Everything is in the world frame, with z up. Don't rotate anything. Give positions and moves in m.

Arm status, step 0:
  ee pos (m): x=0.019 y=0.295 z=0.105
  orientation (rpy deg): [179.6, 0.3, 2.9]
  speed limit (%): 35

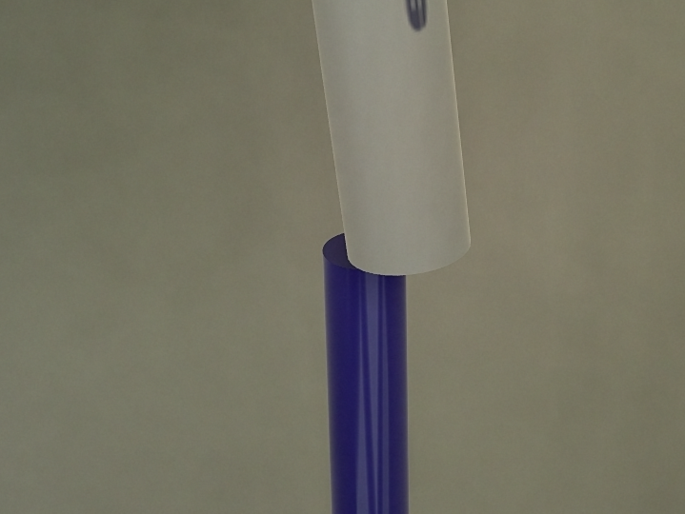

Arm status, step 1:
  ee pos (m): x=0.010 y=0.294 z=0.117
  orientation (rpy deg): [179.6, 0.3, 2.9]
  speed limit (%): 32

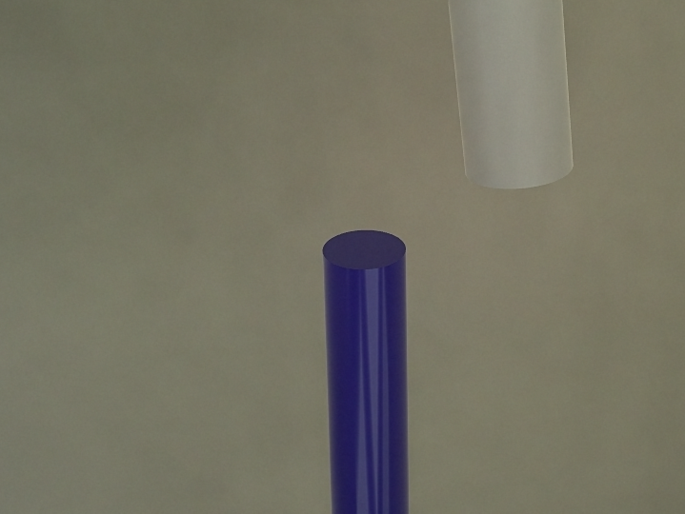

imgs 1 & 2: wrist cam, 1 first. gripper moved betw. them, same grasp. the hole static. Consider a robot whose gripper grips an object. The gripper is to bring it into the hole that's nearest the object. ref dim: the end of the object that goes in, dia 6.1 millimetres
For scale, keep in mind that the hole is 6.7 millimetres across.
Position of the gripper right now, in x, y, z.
x=0.010 y=0.294 z=0.117

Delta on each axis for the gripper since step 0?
x=-0.009 y=-0.001 z=0.012
